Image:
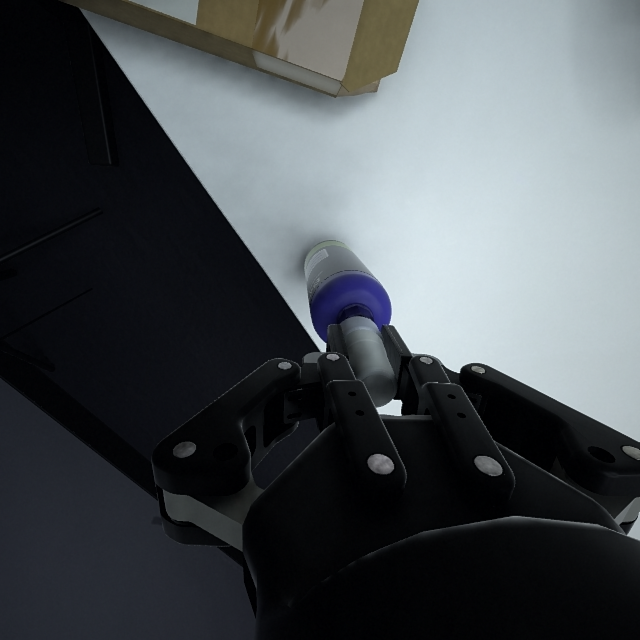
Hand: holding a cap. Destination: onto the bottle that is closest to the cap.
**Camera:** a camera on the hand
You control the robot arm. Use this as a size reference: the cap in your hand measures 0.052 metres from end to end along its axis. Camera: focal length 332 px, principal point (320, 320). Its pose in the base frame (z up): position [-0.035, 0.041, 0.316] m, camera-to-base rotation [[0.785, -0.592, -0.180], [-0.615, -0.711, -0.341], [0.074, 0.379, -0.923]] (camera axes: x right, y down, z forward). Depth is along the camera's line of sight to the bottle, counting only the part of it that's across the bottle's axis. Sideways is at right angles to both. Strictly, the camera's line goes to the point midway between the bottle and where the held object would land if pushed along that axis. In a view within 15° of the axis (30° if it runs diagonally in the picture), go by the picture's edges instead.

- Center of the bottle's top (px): (358, 329)
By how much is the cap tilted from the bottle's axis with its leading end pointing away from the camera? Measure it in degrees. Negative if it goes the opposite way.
1
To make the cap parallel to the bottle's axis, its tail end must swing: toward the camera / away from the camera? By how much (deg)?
1 deg away
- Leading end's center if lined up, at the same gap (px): (358, 329)
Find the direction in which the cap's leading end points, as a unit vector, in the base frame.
[0.01, -0.03, -1.00]
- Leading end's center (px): (356, 337)
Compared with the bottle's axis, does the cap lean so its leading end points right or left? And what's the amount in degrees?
1 deg right
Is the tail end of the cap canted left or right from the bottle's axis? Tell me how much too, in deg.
1 deg left
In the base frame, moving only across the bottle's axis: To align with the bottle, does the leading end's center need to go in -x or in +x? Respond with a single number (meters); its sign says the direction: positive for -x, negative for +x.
-0.0037
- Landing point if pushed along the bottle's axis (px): (356, 336)
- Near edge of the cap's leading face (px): (348, 317)
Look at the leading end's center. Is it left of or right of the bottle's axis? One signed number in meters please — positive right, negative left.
-0.0028
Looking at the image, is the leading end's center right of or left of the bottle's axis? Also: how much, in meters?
0.0028 m left
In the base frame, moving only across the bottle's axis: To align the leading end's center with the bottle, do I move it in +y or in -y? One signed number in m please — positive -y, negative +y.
-0.0029
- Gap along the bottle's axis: 0.0008 m
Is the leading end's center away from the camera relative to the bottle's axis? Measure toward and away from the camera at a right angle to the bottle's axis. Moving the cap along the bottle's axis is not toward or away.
Yes
